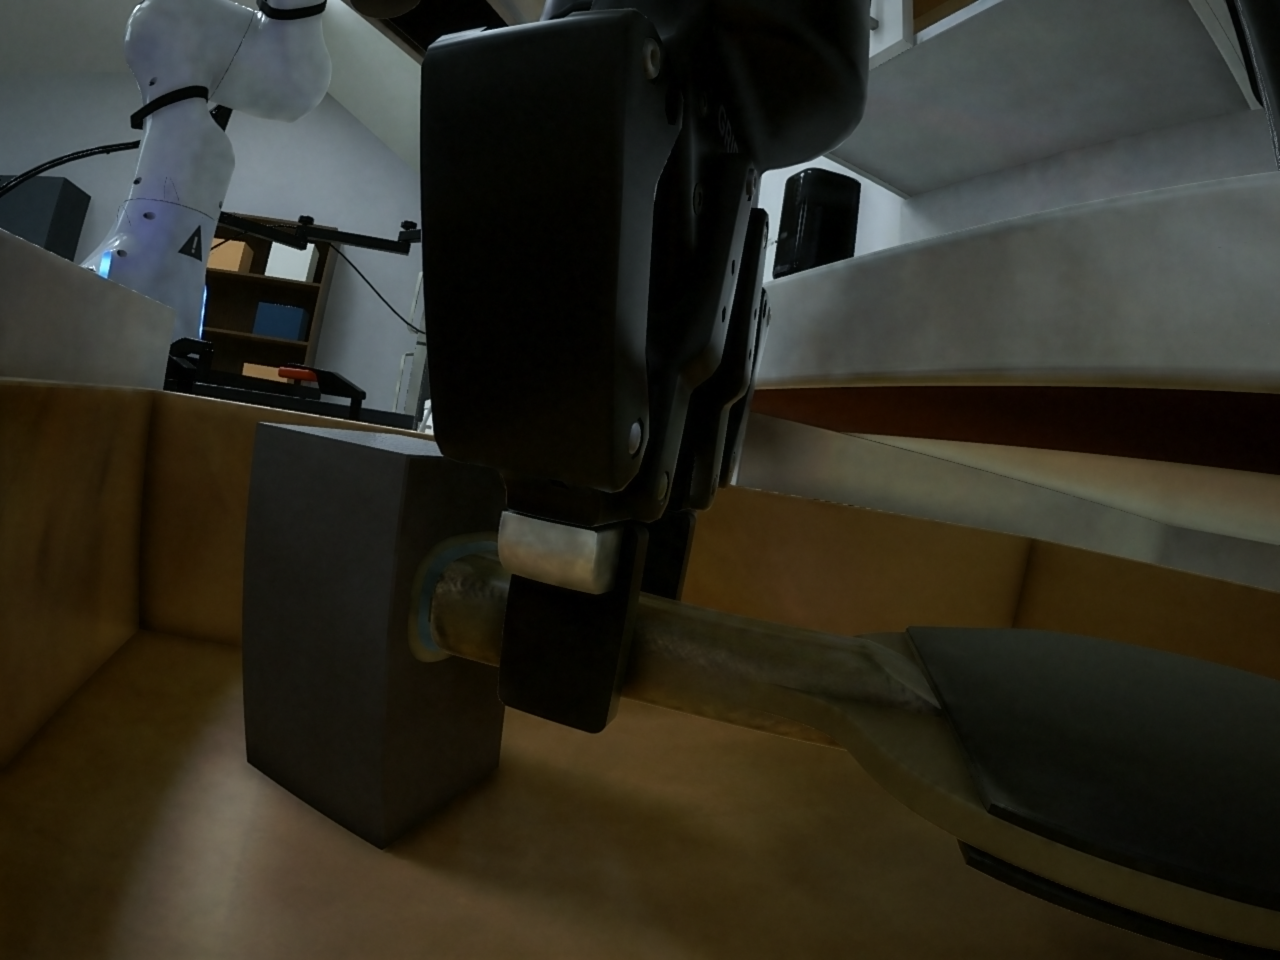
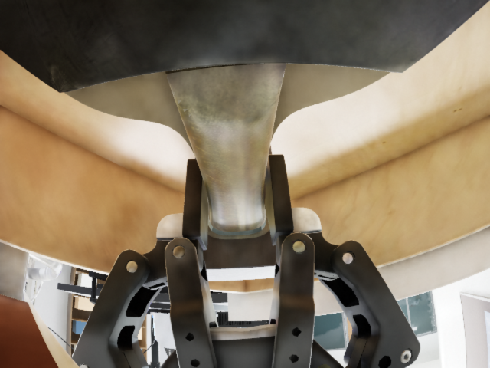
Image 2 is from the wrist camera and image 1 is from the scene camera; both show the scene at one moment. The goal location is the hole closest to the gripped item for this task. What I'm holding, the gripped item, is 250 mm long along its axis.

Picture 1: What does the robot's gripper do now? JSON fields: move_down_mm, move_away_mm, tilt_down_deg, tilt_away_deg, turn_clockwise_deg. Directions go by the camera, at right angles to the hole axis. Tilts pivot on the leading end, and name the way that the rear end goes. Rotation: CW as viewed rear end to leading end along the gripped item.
{"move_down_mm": -0.3, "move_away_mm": 0.1, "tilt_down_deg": 1, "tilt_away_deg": 0, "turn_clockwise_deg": 0}
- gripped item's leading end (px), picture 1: (469, 596)
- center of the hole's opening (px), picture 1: (466, 594)
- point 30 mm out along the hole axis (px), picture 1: (585, 630)
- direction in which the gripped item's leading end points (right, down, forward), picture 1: [-0.94, -0.17, 0.30]
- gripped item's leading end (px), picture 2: (236, 214)
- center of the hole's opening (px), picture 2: (236, 215)
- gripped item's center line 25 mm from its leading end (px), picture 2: (235, 195)
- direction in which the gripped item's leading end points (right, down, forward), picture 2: [-0.01, 0.50, 0.87]
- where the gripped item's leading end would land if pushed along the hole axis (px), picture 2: (236, 215)
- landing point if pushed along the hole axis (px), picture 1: (466, 595)
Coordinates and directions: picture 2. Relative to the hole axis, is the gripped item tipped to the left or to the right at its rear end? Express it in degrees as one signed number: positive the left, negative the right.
1
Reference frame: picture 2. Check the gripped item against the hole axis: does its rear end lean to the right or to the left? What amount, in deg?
left, 1°
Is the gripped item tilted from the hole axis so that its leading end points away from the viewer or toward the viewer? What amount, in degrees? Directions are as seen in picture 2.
away, 1°
